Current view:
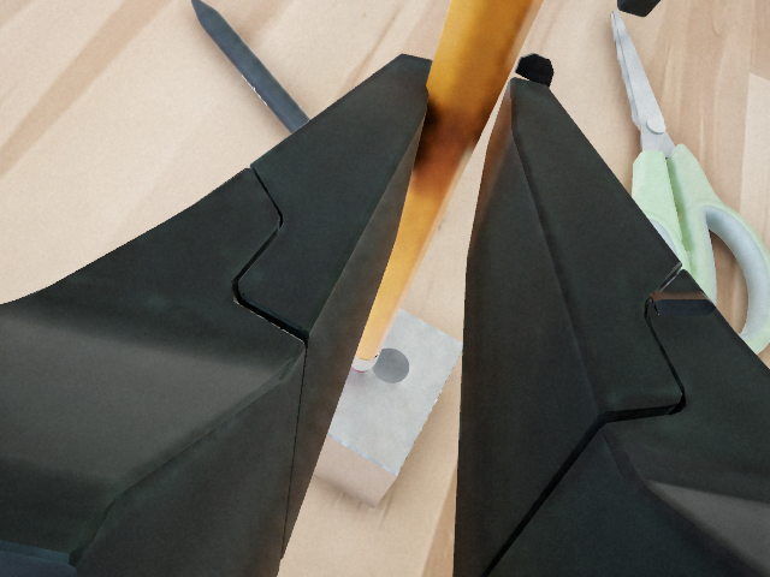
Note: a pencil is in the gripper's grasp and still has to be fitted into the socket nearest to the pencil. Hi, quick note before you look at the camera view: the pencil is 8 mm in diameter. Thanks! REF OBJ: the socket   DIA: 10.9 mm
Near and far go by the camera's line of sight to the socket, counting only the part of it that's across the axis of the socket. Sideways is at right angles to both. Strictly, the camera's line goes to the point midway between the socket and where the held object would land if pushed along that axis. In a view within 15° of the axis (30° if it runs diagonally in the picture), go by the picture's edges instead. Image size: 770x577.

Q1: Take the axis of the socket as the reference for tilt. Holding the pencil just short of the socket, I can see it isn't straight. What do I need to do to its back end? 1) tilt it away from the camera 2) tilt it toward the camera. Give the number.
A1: 1

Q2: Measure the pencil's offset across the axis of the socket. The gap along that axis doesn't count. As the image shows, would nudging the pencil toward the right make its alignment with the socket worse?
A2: No

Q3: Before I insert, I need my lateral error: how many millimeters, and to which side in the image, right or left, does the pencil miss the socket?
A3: 8.1 mm, left

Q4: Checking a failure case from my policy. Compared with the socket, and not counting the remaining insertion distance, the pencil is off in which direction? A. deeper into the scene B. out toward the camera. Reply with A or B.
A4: B

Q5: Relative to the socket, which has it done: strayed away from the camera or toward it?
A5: toward
